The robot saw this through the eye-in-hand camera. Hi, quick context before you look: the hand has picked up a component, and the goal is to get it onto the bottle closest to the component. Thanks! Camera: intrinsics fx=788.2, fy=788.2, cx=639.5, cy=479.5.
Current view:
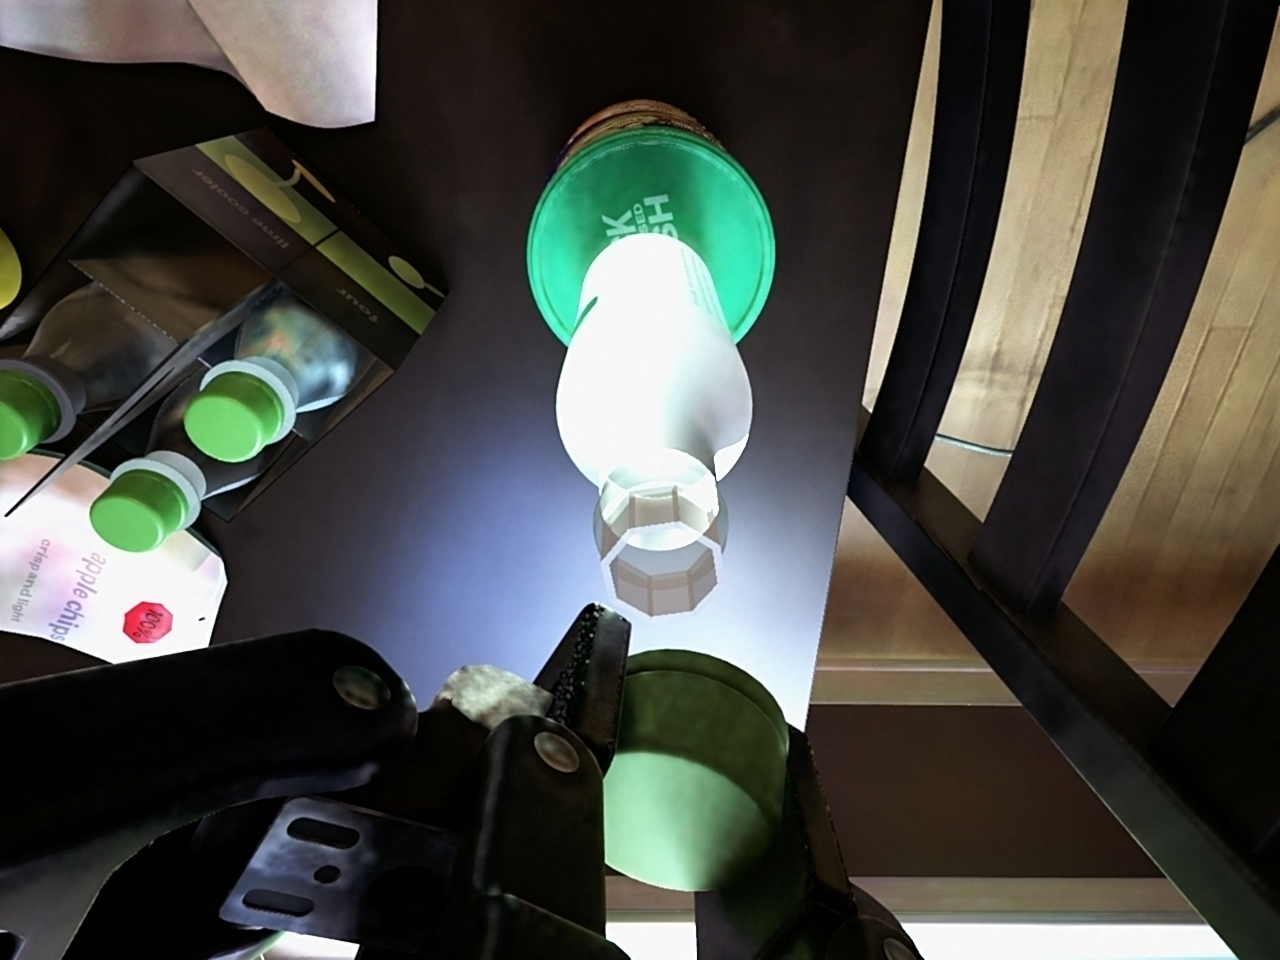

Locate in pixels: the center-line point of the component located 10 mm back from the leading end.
x=673, y=783
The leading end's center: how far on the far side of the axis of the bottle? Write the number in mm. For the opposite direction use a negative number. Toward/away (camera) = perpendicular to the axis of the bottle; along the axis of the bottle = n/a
+0.6
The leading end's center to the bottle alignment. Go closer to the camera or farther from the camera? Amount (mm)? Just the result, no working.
0.6 mm closer
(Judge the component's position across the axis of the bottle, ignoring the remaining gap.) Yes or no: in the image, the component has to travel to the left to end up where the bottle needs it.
Yes
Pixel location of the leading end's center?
x=687, y=723
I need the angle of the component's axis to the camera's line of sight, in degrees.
48
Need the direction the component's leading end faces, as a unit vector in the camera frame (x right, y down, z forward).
[0.22, -0.50, 0.84]
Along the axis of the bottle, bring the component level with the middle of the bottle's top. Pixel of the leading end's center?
x=675, y=576
